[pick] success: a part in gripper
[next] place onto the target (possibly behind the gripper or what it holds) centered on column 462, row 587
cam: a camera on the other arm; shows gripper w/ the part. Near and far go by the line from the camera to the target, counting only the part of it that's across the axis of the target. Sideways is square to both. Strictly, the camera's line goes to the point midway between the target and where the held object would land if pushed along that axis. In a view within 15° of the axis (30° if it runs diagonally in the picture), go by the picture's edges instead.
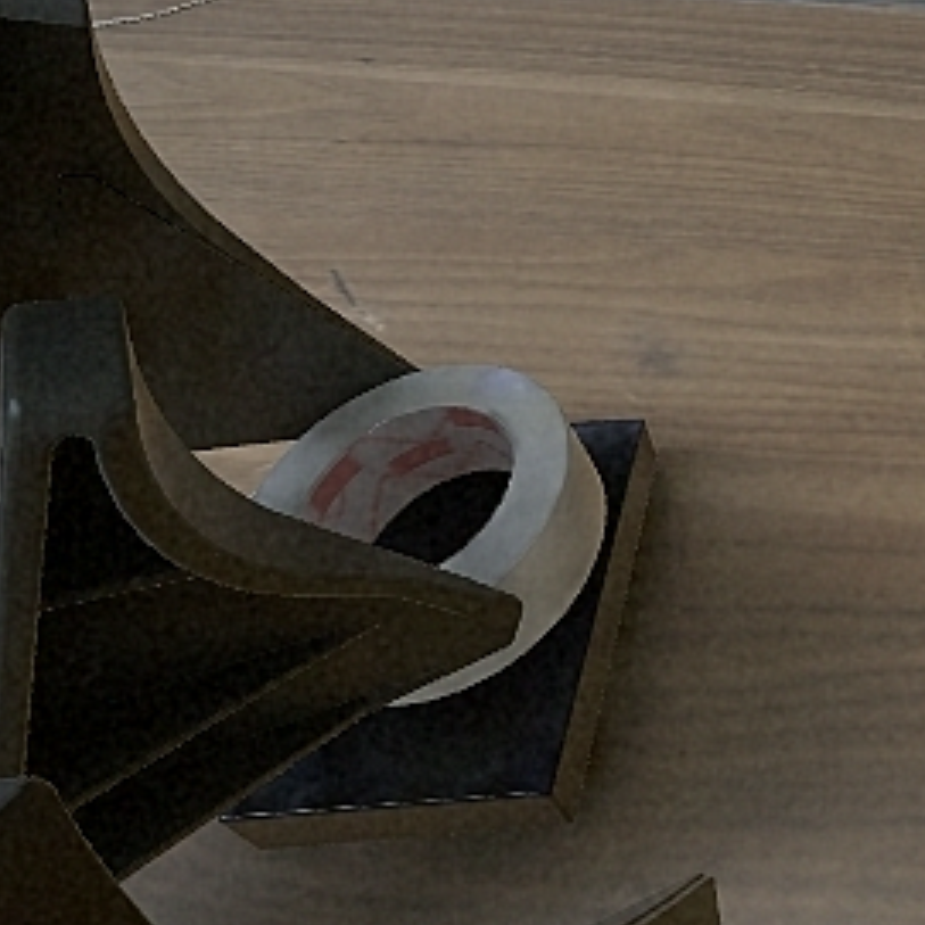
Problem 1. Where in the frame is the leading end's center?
(458, 551)

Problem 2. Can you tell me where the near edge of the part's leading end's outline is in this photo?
(527, 651)

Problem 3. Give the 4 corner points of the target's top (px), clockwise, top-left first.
(395, 428), (645, 415), (551, 797), (211, 824)

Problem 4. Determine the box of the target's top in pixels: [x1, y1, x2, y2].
[211, 415, 645, 824]

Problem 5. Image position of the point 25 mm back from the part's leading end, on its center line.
(413, 498)

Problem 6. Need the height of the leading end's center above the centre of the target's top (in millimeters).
10 mm

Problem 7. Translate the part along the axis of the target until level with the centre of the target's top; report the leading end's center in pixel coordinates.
(472, 573)

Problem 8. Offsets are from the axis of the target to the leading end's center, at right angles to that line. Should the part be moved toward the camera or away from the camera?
toward the camera

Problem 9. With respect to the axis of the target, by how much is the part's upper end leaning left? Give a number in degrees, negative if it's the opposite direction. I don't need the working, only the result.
3

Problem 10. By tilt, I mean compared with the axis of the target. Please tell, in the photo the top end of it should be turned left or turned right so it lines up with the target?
right
